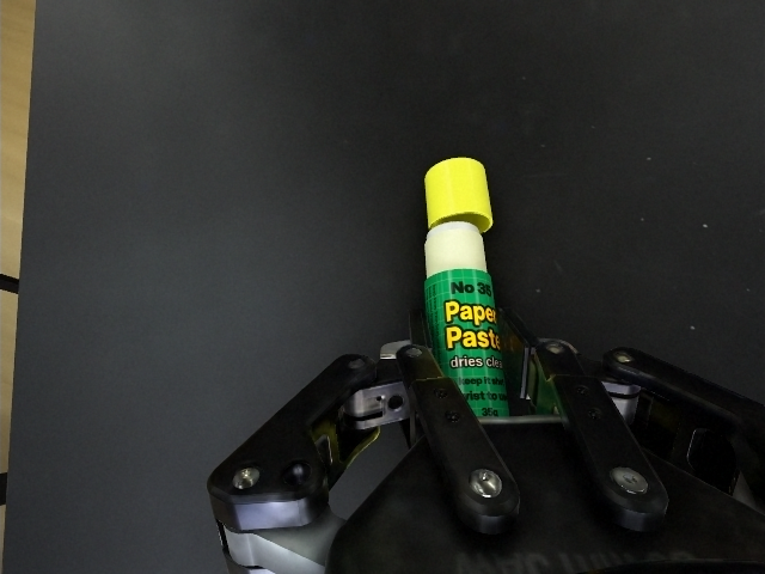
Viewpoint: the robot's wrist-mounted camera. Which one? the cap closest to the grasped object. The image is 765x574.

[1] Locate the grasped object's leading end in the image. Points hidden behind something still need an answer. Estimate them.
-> x=452, y=234
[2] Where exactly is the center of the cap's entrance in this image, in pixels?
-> x=460, y=227
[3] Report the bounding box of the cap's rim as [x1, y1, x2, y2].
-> [431, 213, 490, 239]
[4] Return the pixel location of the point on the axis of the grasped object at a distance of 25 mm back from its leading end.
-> x=457, y=282
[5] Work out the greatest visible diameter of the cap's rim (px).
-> 59 px
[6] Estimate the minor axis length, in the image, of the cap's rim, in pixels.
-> 25 px
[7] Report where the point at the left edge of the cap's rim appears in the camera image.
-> x=431, y=231
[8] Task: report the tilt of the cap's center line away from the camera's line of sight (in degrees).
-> 64°
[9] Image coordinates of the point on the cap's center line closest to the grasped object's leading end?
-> x=461, y=234
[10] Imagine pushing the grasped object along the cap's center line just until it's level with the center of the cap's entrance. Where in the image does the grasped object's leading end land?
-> x=451, y=226
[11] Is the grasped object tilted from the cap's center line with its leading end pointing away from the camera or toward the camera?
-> away
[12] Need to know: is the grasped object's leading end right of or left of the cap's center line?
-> left
